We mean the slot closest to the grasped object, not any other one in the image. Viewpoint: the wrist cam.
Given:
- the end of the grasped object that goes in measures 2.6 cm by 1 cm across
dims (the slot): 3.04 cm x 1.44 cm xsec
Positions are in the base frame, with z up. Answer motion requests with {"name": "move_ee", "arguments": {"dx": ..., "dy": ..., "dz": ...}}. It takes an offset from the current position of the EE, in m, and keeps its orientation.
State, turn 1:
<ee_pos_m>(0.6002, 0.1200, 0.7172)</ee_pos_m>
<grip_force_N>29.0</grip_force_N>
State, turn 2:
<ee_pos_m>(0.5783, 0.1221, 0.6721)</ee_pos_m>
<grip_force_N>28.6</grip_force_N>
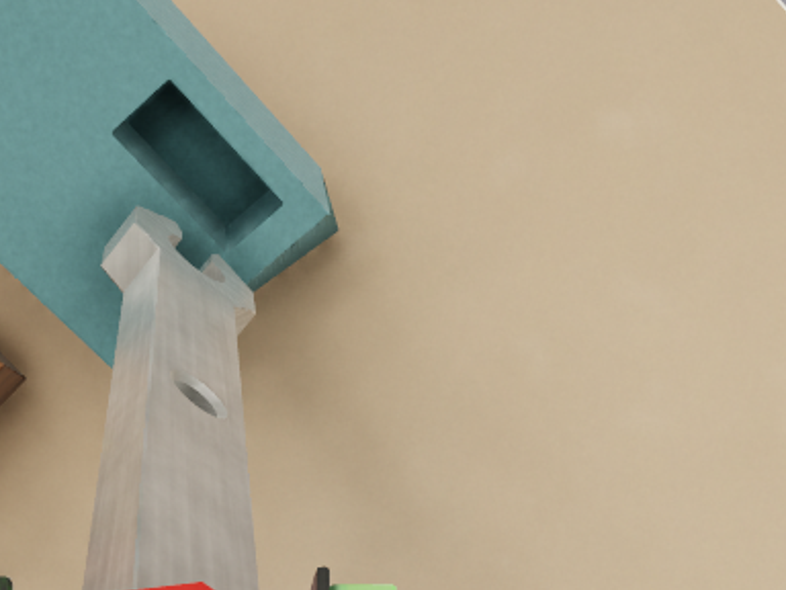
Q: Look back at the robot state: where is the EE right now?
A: (0.5783, 0.1221, 0.6721)

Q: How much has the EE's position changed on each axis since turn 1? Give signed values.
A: (-0.0219, 0.0021, -0.0451)
